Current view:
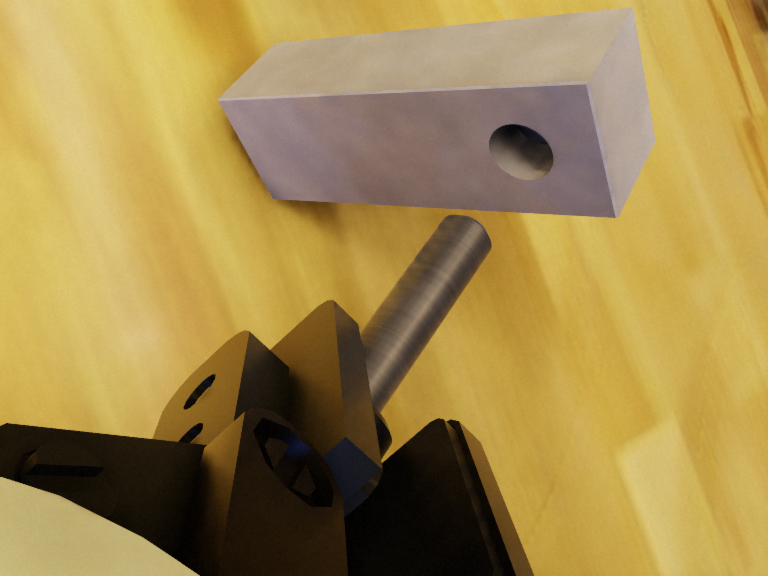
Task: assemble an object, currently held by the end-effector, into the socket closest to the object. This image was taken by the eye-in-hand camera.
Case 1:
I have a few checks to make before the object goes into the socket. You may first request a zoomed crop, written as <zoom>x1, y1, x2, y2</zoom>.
<zoom>330, 20, 660, 350</zoom>
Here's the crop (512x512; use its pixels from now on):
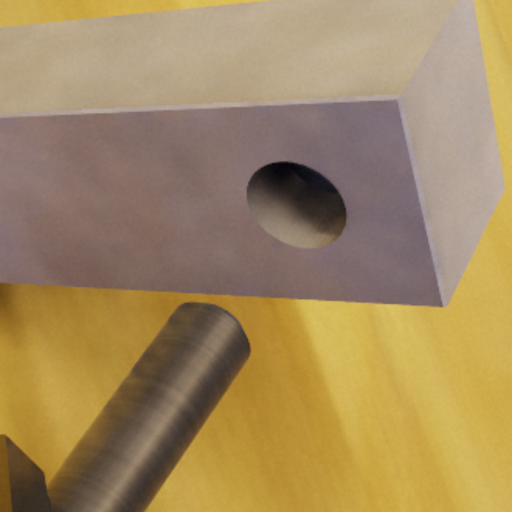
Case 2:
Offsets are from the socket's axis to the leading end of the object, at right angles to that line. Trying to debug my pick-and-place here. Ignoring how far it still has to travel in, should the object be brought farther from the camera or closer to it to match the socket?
Closer
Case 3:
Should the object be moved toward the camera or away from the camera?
toward the camera
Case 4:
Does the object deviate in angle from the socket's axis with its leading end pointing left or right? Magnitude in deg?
Right, 2 degrees
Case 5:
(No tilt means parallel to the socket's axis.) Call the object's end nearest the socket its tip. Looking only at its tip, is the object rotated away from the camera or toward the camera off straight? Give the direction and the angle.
Toward the camera, 5°
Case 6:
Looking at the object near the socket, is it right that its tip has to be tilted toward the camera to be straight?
No
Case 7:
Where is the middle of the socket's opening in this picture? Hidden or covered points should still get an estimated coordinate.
[295, 206]
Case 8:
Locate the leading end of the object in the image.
[217, 325]
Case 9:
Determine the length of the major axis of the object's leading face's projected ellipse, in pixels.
88 px
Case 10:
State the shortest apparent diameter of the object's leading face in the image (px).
50 px
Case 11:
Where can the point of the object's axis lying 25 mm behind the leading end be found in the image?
[103, 487]
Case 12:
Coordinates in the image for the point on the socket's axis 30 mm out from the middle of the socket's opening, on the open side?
[188, 376]
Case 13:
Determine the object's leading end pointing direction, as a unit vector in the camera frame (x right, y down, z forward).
[0.53, -0.71, 0.46]
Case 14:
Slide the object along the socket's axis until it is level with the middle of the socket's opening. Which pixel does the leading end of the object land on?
[282, 223]
